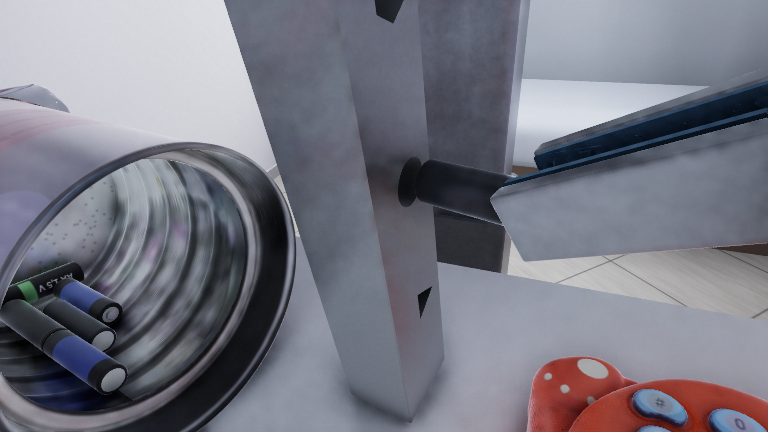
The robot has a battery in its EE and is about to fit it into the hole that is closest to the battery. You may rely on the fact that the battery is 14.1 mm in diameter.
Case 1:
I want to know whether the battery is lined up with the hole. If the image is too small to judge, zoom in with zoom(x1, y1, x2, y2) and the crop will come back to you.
zoom(340, 100, 510, 270)
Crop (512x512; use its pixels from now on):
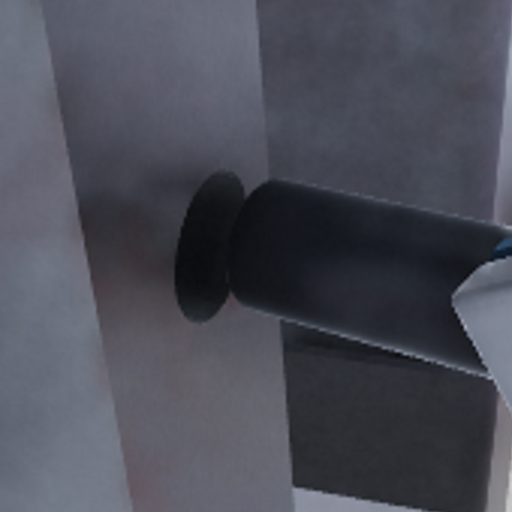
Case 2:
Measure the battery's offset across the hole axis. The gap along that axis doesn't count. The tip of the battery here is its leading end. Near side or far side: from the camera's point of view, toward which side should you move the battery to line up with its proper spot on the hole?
Near side
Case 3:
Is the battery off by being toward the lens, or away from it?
Away from the lens, 3.0 mm.
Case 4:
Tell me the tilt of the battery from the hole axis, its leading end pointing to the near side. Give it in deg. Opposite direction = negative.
-8
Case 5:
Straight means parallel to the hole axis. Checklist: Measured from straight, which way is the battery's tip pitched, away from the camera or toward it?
The tip is pitched 8° away from the camera.
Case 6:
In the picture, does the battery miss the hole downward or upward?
It misses upward in the picture.
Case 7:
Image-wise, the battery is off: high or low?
High
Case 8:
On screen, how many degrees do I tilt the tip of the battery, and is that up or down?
2°, down
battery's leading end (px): (251, 240)
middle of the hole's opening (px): (212, 247)
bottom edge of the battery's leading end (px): (236, 302)
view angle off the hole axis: 65°
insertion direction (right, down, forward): [-0.86, -0.22, 0.46]
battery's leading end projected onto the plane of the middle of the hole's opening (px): (227, 235)
